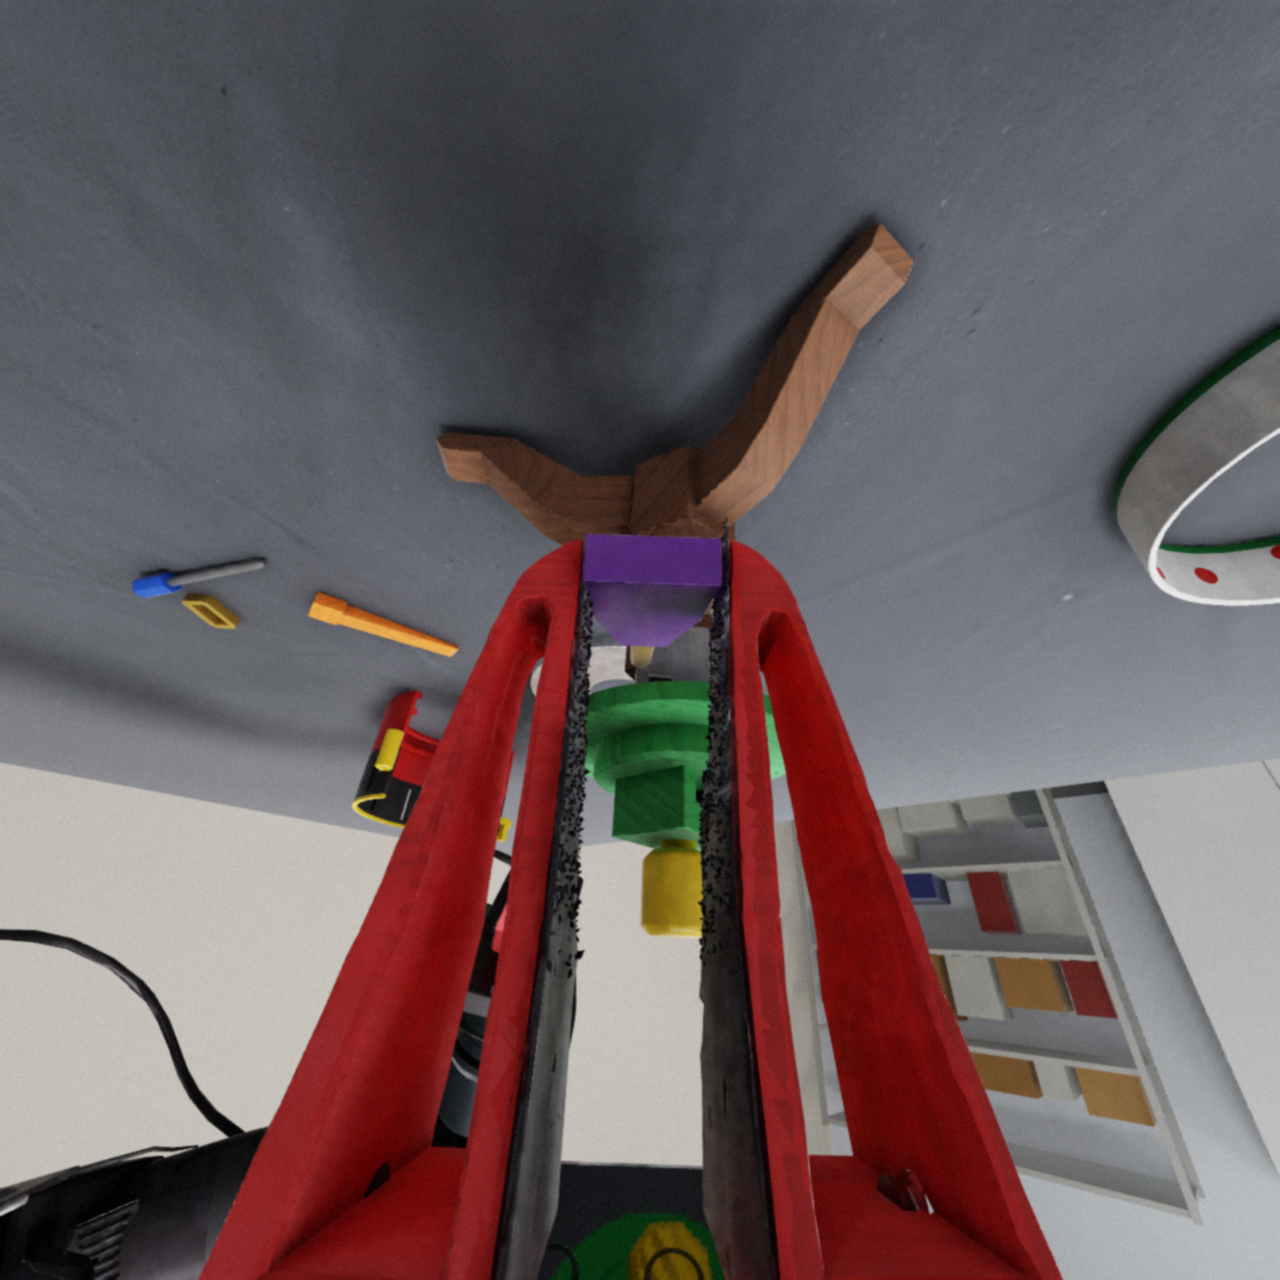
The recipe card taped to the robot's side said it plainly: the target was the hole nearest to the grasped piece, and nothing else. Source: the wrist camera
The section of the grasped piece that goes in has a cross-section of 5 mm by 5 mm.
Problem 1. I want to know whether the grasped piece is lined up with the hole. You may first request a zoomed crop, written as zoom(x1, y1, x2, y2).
zoom(580, 540, 750, 710)
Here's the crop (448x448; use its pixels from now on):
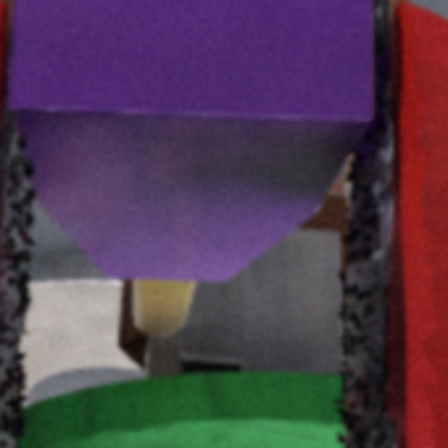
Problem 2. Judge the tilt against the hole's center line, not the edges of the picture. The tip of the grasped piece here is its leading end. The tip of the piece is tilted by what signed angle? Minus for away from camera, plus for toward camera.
-21°
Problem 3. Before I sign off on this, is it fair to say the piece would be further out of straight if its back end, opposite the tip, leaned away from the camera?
No
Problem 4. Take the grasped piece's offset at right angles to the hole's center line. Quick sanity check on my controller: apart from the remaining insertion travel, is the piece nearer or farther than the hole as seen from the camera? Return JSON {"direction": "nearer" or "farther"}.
{"direction": "farther"}
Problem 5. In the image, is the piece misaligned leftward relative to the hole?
Yes
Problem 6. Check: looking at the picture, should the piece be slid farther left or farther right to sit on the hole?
Farther right
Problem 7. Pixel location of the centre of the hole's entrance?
(211,385)
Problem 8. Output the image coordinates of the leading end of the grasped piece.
(158,312)
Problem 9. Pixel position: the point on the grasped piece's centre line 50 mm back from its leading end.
(174,187)
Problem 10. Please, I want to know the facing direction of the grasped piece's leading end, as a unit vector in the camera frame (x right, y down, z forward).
[-0.02, 0.19, 0.98]
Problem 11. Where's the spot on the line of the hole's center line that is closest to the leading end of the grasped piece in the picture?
(216,364)
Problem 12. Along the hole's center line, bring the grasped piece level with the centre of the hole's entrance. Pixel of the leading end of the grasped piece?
(155,334)
